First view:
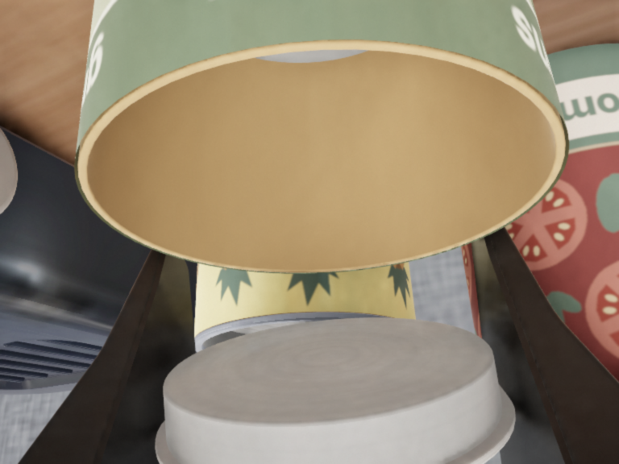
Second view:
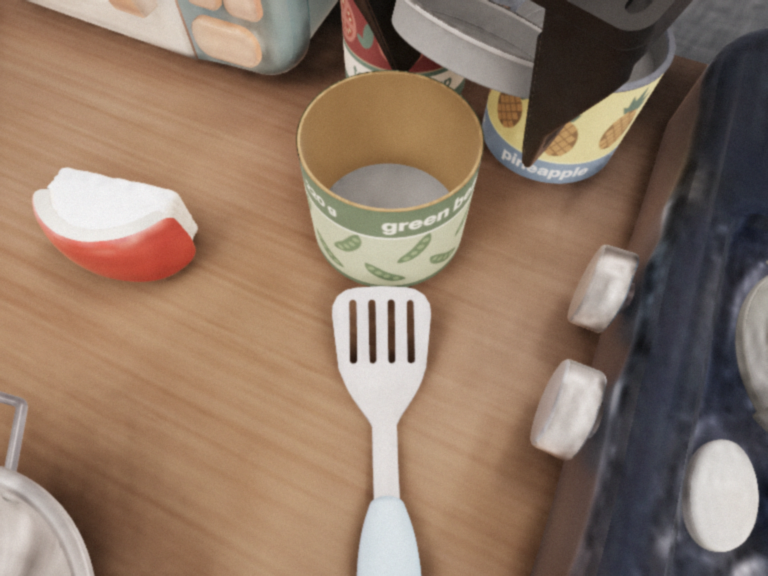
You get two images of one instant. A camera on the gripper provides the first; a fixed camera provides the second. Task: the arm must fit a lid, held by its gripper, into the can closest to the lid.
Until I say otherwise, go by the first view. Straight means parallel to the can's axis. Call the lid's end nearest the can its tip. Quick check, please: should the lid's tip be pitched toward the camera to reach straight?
No

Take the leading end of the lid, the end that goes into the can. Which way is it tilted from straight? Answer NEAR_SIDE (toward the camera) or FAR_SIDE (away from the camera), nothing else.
NEAR_SIDE

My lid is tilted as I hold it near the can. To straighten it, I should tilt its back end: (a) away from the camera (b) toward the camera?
b

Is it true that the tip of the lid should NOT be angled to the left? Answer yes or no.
yes

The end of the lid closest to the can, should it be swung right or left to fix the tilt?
It should be swung right.

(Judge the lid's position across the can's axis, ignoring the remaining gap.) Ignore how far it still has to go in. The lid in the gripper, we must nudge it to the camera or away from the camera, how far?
To the camera, 35 mm.

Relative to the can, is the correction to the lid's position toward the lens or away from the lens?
Toward the lens
